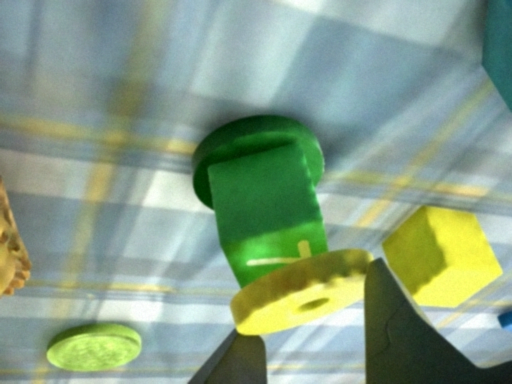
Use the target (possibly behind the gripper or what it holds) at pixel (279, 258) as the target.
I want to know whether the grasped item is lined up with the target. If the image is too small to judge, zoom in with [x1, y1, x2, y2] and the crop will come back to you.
[130, 114, 400, 384]
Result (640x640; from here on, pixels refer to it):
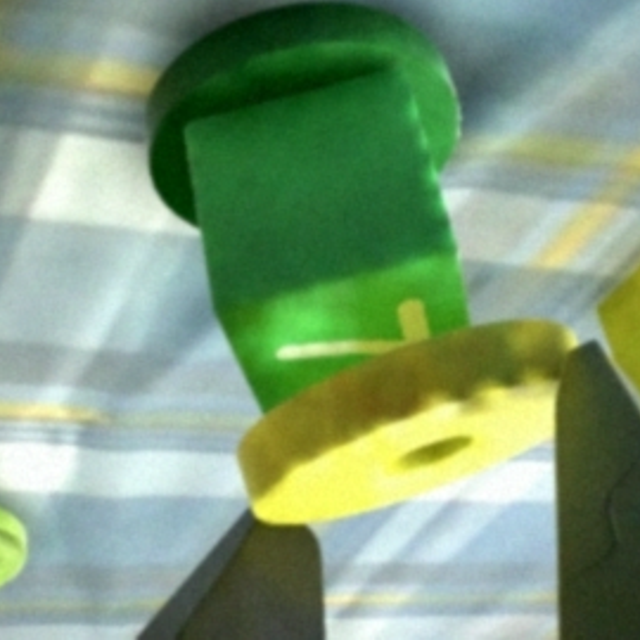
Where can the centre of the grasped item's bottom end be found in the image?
(404, 397)
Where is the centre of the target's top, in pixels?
(354, 343)
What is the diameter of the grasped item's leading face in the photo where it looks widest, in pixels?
359 px
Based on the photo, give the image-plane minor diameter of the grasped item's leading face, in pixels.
91 px
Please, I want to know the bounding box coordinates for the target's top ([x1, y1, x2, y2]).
[209, 250, 481, 423]
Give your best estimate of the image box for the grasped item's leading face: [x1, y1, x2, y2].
[234, 316, 572, 467]
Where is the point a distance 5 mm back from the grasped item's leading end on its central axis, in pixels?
(419, 434)
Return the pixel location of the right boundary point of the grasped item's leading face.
(572, 336)
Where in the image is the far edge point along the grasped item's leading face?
(408, 438)
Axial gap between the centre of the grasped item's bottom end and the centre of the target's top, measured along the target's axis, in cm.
0.8 cm
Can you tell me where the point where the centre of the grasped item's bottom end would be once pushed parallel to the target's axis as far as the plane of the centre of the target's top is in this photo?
(390, 341)
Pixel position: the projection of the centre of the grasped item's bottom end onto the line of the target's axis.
(367, 399)
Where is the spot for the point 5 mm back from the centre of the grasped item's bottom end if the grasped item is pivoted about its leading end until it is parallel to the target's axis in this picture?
(413, 433)
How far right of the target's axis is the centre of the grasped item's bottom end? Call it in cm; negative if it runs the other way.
0.5
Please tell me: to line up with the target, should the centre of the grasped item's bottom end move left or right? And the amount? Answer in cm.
left, 0.5 cm
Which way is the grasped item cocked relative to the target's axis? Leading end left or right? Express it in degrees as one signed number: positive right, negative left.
-7
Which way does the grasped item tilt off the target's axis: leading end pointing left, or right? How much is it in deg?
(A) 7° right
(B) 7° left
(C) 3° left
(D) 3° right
B
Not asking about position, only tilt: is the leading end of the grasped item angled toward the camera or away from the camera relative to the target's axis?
toward
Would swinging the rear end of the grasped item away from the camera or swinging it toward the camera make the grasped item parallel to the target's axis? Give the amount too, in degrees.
toward, 12°
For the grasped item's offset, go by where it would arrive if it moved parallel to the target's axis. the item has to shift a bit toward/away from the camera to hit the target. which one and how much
toward, 2 mm
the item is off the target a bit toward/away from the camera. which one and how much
away, 2 mm
